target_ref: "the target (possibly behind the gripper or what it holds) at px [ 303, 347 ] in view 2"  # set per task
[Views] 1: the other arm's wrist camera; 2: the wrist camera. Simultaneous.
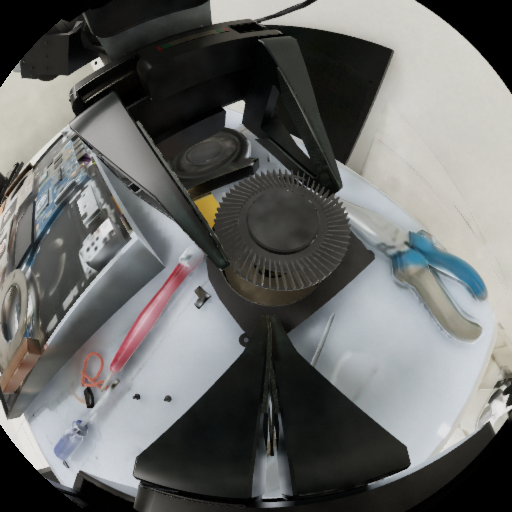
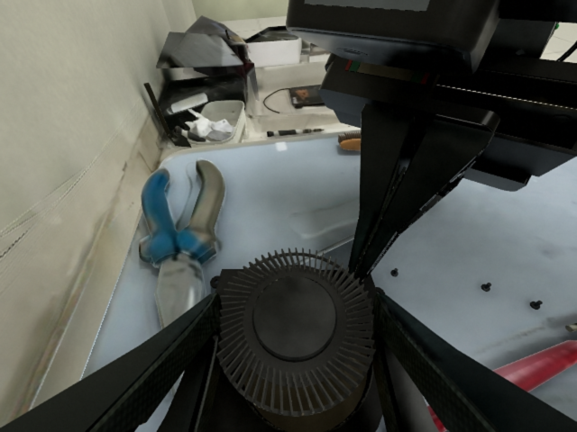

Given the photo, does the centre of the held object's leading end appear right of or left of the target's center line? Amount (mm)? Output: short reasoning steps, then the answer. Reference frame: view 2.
Leading end at (294, 318), target at (303, 347)
Gap along the axis ≈ 28.4 mm
Pushed straight in, it lands at (297, 341)
Its miss has a component of 5.6 px left
Scale that way ≈ 2.2 px/mm
Offset = 5.6 / 2.2 = 2.5 mm
Answer: Left, 2.5 mm

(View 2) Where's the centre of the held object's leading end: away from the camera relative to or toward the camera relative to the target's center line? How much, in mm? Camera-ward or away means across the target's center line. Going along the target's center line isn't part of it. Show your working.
View 2: leading end at (294, 318), target at (303, 347)
View 1: leading end at (282, 223), target at (273, 251)
Let g be the gap along the axis, d the offset away from view 2's camera, and s the offset to the right in view 2
s ≈ -2.5 mm
In view 2 it looks 9.9 mm out along the axis: 0.26 g + 0.97 d + 0.04 s = 9.9
In view 1 it looks 12.1 mm out along the axis: 0.43 g - 0.65 d - 0.63 s = 12.1
Solving: g = 28.5 mm, d = 2.7 mm
Answer: Away, 2.7 mm
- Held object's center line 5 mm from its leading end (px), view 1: (283, 217)
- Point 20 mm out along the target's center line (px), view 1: (273, 232)
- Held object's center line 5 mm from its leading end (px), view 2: (294, 312)
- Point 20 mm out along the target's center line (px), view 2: (302, 332)
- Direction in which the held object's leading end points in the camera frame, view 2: [0.04, 0.69, 0.73]
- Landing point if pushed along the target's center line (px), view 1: (280, 252)
